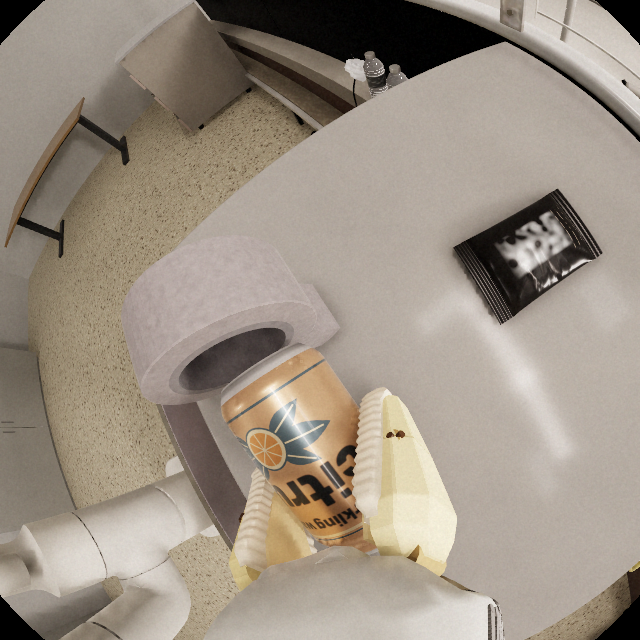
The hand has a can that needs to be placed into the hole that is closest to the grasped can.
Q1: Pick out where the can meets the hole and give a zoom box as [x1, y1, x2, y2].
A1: [130, 260, 430, 560]
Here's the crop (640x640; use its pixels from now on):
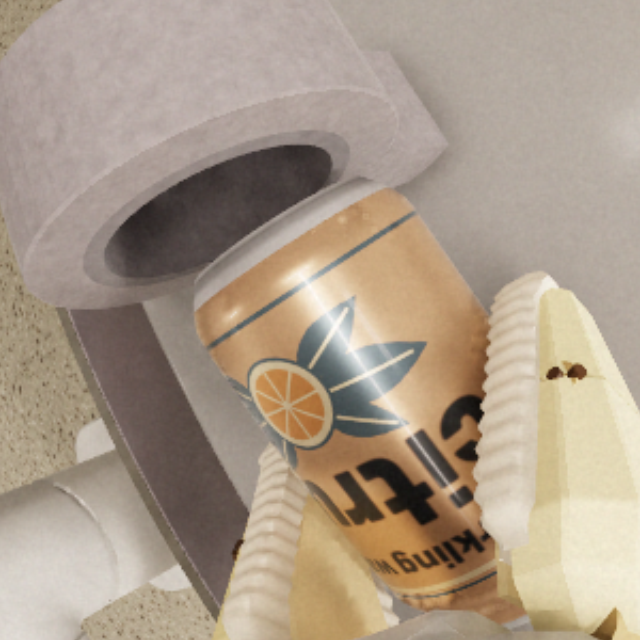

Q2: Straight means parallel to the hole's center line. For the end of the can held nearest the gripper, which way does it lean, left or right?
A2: right

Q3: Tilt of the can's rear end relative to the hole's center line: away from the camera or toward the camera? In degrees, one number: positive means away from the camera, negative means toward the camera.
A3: 9

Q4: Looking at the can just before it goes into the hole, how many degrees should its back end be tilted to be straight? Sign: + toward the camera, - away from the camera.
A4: +9°
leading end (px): (278, 230)
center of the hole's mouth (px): (221, 218)
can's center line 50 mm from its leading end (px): (387, 388)
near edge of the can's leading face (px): (276, 214)
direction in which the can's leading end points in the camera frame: [-0.57, -0.81, 0.14]
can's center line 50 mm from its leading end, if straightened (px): (374, 400)
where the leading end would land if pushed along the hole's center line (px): (262, 200)
